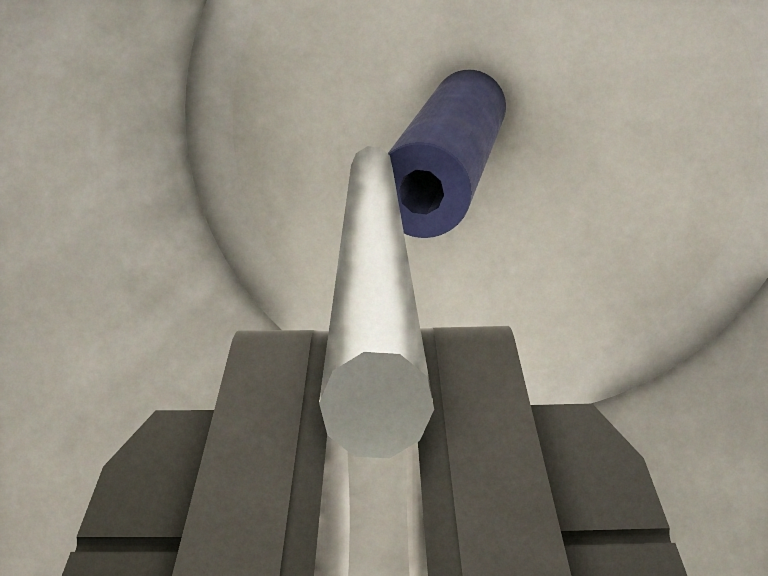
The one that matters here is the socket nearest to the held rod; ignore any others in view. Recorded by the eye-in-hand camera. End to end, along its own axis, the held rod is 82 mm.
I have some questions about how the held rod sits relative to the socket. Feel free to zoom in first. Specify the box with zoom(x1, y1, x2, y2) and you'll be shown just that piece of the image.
zoom(260, 20, 540, 300)
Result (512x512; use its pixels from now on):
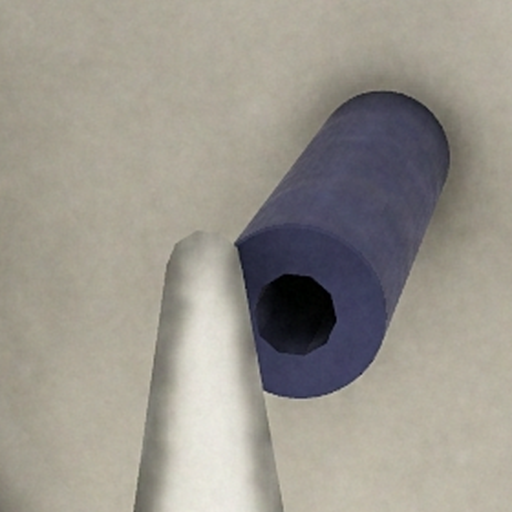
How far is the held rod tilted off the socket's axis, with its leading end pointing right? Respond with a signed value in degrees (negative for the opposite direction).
-13
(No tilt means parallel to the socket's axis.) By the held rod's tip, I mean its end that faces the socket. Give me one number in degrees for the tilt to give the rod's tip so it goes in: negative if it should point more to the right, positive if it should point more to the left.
-13°
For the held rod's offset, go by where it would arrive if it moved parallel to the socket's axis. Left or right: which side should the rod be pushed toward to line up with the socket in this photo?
right
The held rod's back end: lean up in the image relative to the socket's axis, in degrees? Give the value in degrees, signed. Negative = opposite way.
9
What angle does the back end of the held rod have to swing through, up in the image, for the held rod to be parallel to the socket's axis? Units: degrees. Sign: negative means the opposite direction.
-9
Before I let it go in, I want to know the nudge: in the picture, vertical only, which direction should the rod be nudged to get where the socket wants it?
Down
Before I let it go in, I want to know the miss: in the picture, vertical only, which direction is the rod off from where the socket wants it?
Up
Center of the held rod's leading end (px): (204, 269)
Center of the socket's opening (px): (294, 315)
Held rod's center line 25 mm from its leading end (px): (206, 329)
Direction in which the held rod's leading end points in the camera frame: [-0.02, -0.28, 0.96]
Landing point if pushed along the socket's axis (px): (213, 257)
